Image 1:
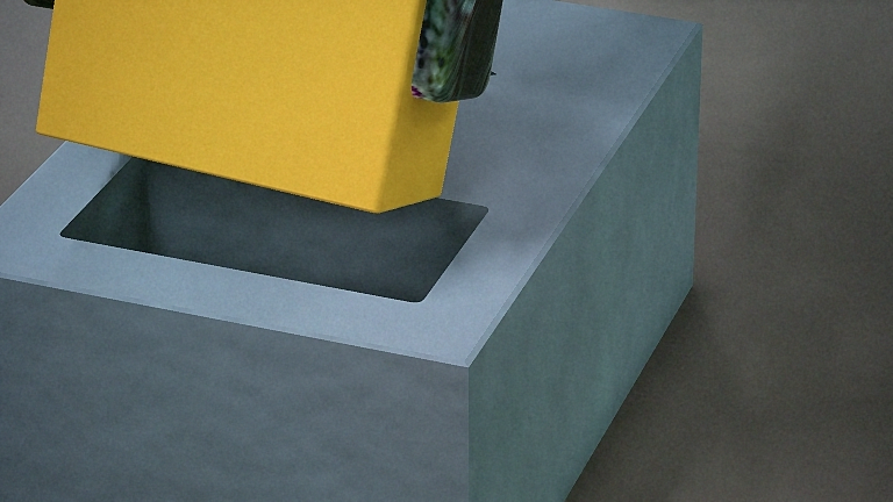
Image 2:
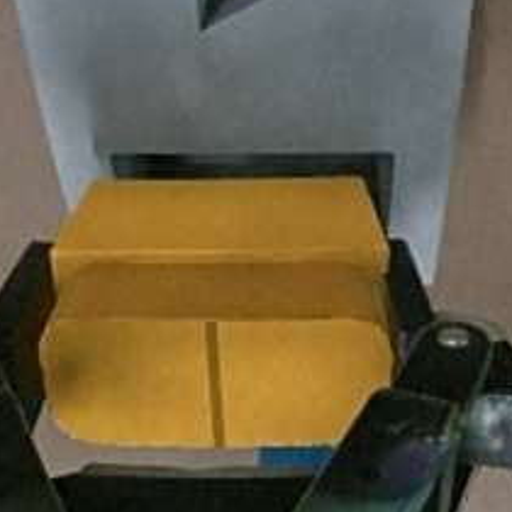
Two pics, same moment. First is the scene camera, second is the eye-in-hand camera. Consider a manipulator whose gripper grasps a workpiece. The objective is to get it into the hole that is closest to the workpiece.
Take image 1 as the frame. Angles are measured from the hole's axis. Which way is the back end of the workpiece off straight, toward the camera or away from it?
Away from the camera, by 19°.

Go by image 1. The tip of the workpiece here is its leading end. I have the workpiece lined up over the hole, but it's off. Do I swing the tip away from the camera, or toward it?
Away from the camera.

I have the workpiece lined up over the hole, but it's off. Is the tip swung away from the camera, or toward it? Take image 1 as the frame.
Toward the camera.

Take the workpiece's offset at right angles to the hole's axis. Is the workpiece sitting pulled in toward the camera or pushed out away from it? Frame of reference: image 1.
Pushed out away from the camera, 1.2 mm.

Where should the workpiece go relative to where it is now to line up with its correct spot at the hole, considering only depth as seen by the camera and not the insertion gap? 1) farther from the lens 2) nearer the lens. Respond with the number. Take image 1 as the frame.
2

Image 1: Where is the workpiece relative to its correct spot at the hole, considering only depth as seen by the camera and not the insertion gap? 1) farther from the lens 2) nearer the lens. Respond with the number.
1

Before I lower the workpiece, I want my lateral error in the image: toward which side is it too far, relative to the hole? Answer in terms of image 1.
The left.

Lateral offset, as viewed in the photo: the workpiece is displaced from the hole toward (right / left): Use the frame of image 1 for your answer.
Left

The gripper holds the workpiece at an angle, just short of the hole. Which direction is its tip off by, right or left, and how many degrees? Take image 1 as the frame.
Left, 12 degrees
